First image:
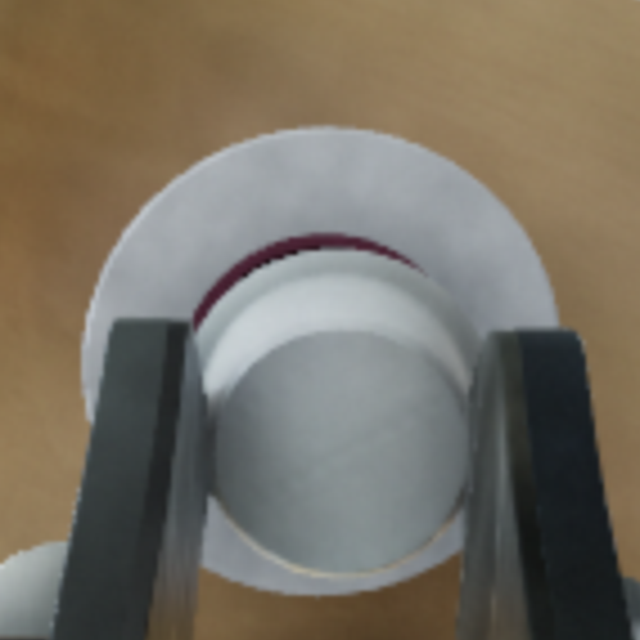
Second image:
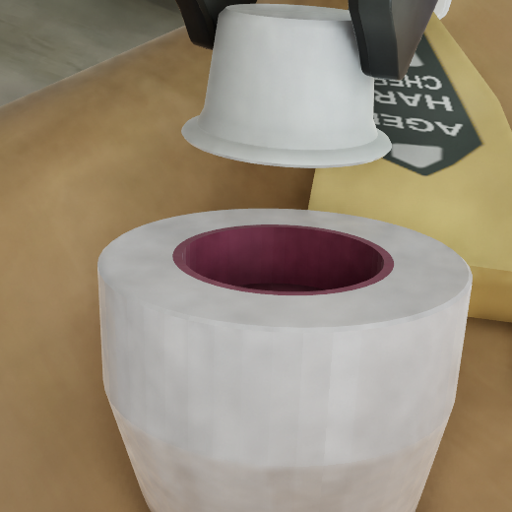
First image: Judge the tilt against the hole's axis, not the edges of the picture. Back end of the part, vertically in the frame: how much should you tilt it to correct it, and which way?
2°, down
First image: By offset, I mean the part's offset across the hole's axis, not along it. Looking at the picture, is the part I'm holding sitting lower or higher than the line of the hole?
higher
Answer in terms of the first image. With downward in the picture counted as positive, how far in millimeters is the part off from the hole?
-2 mm
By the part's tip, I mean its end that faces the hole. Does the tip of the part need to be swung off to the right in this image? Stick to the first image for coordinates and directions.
No.
